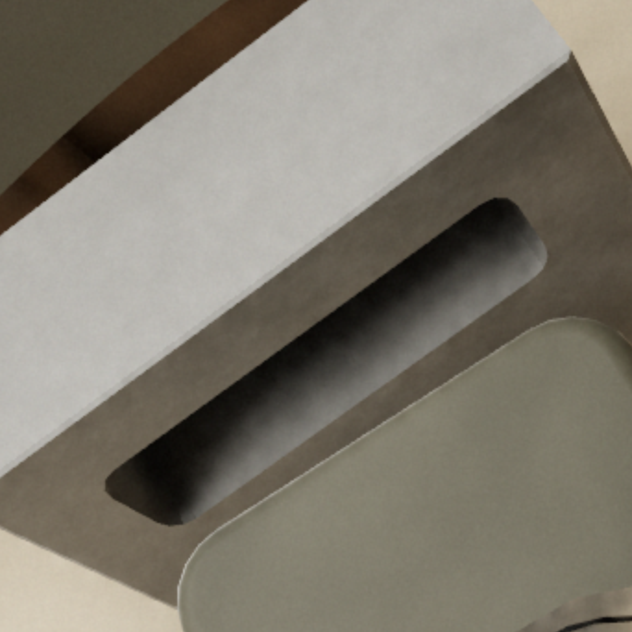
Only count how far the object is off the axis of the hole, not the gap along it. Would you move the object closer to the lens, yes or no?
No
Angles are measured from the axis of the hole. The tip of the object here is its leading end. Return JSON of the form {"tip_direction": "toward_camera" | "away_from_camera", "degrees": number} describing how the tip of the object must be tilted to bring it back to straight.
{"tip_direction": "away_from_camera", "degrees": 5.4}
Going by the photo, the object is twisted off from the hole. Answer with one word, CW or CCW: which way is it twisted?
CW
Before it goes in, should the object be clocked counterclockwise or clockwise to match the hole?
counterclockwise
